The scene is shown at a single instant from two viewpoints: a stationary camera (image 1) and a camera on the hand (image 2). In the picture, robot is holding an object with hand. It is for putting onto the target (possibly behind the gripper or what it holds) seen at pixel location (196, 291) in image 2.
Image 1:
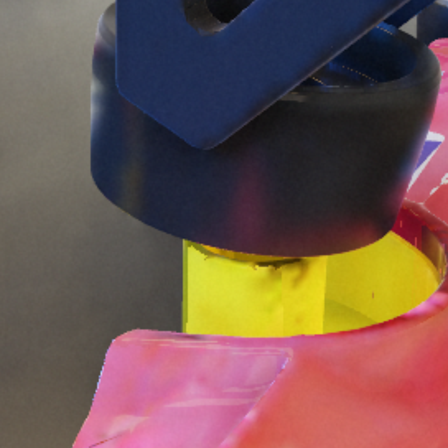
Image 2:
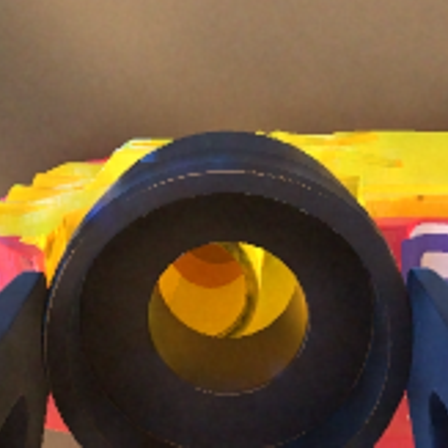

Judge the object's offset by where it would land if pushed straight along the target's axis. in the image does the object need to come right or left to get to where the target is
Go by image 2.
left
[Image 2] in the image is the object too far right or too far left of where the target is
too far right
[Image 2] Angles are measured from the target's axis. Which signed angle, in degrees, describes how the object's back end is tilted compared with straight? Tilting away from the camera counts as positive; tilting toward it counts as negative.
+6°
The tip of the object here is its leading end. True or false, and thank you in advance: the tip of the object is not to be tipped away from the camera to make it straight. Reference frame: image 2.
False
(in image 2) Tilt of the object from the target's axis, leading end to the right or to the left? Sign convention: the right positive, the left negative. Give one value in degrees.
-5
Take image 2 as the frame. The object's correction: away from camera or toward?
Away from the camera.
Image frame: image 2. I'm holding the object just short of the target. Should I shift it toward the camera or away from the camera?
I should shift it away from the camera.
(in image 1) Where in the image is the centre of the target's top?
[254, 233]
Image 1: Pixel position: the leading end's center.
[240, 185]
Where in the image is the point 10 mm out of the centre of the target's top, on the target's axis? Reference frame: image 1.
[256, 168]
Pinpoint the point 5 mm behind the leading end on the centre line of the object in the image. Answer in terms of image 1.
[246, 154]
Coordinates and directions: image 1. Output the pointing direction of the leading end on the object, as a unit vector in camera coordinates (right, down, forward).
[-0.09, 0.91, 0.40]
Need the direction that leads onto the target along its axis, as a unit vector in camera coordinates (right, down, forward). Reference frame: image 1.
[0.05, 0.92, 0.38]
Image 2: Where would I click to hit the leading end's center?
[227, 270]
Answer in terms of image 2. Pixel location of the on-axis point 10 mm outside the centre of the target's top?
[188, 313]
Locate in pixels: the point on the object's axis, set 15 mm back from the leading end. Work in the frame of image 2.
[227, 317]
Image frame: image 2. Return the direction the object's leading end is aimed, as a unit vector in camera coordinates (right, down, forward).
[-0.01, -0.15, 0.99]
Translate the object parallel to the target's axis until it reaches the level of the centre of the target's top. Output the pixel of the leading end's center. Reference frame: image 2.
[229, 262]
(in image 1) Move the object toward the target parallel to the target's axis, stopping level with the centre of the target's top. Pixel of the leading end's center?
[240, 212]
